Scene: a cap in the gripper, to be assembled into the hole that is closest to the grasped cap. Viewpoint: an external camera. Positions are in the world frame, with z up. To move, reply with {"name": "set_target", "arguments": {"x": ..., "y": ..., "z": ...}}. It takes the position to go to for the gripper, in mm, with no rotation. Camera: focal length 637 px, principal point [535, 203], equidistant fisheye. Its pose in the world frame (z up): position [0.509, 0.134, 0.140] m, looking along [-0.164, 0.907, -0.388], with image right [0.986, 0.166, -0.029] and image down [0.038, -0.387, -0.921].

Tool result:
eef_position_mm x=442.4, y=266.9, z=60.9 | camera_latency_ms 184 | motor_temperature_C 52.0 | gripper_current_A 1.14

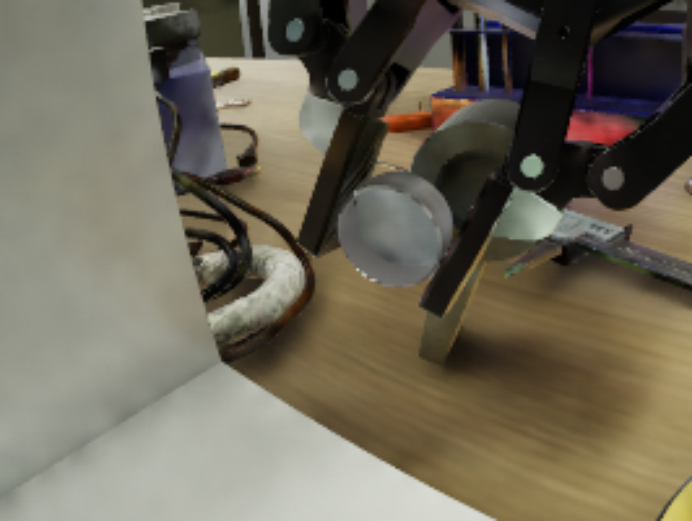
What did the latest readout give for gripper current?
1.14 A
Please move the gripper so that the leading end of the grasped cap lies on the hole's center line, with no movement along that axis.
{"name": "set_target", "arguments": {"x": 453.6, "y": 266.9, "z": 54.3}}
